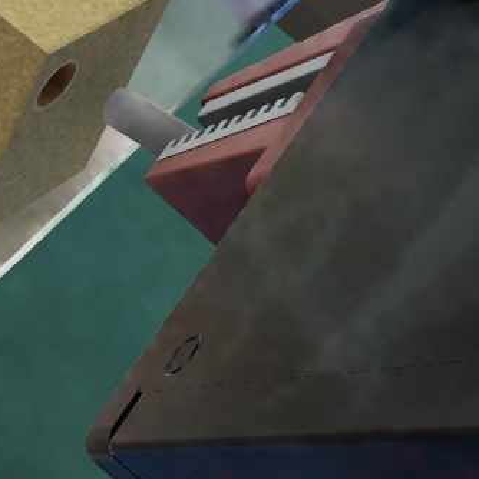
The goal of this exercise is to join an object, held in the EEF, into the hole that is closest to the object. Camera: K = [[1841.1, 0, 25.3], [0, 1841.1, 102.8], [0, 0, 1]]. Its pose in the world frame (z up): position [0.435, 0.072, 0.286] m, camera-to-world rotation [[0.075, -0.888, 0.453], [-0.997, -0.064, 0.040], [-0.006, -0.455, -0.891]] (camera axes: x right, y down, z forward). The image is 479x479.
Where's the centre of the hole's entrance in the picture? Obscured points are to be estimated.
[56, 84]
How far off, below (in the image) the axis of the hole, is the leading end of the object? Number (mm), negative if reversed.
-3.1
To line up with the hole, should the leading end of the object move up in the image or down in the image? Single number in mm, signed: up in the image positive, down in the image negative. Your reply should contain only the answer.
-3.1
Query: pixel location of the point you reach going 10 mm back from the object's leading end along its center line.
[164, 134]
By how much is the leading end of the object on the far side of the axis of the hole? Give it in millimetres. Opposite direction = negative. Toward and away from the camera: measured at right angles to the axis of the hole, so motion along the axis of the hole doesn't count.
6.7
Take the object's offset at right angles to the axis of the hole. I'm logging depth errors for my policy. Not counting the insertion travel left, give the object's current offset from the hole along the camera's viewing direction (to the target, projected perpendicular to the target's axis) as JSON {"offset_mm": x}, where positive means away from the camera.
{"offset_mm": 6.7}
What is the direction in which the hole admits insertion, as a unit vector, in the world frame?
[0.62, 0.78, 0.00]
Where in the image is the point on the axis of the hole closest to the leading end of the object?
[85, 108]
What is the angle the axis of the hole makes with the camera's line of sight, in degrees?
72 degrees
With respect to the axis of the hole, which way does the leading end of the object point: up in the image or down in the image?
Down
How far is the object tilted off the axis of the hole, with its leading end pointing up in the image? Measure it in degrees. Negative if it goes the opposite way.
-8
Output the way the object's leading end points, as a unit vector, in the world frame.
[0.49, 0.87, 0.04]
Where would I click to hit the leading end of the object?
[108, 100]
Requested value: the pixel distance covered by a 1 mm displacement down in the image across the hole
6.7
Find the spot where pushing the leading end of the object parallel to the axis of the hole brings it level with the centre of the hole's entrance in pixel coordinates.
[79, 77]
